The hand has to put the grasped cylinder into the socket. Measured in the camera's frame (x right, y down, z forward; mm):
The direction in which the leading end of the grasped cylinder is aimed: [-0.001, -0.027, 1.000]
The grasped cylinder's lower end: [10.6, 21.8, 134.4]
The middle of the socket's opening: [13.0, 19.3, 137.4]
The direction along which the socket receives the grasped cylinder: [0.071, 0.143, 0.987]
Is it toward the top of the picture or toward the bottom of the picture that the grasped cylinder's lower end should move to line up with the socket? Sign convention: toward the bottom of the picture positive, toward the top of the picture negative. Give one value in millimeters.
-2.9
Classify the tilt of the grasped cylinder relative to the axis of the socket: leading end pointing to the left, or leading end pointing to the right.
left
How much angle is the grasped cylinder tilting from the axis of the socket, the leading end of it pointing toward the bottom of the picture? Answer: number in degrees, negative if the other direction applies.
-10
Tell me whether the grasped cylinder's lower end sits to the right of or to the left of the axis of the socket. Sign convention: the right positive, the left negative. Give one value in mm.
-2.3
